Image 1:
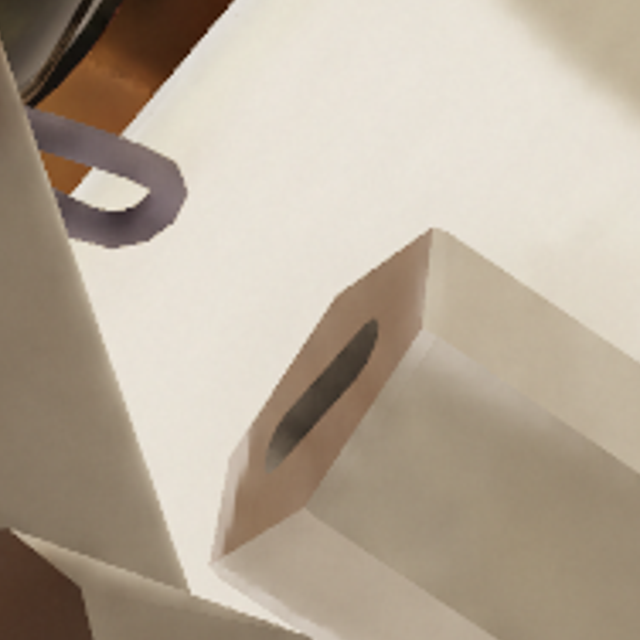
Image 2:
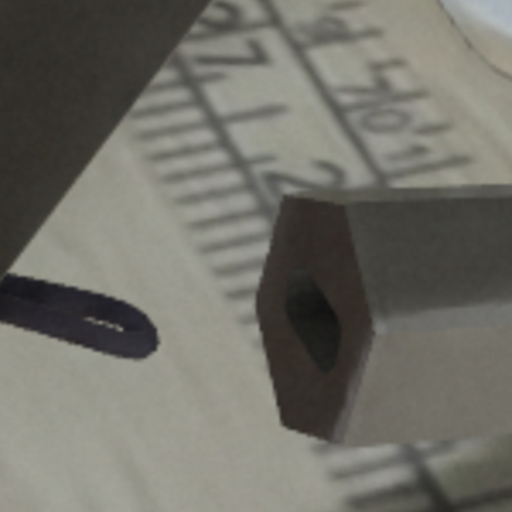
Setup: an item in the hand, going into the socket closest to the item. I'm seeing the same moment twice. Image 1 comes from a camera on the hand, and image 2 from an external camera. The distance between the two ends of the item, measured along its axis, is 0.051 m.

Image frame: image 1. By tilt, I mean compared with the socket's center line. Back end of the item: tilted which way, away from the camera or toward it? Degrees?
Toward the camera, 17.8°
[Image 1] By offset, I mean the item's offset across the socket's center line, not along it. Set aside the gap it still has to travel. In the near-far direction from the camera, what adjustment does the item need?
Move it nearer the camera.
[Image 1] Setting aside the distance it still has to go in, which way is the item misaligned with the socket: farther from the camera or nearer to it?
Farther
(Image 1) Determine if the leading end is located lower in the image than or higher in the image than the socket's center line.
Higher
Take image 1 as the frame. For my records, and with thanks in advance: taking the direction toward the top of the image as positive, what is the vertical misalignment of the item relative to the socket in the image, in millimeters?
+2.5 mm
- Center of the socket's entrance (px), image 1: [321, 395]
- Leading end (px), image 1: [174, 217]
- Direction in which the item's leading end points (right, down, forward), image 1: [0.85, 0.35, 0.40]
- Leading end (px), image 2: [154, 336]
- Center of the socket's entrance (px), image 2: [312, 318]
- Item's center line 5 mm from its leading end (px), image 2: [82, 317]
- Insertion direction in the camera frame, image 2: [0.82, -0.02, 0.57]
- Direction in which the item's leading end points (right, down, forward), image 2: [0.65, 0.26, 0.71]
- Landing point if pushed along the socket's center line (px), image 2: [292, 327]
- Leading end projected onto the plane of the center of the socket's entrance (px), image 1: [352, 337]
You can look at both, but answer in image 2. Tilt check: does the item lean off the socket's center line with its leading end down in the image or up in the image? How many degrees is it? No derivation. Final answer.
15.2 degrees down
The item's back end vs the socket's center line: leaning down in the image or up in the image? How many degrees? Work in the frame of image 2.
15.2 degrees up
